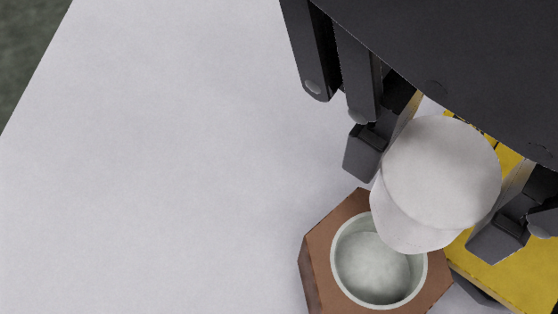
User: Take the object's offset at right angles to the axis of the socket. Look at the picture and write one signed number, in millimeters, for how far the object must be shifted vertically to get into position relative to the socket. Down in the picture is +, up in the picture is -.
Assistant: +8.3 mm

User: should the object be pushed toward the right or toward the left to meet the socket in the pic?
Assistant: toward the left
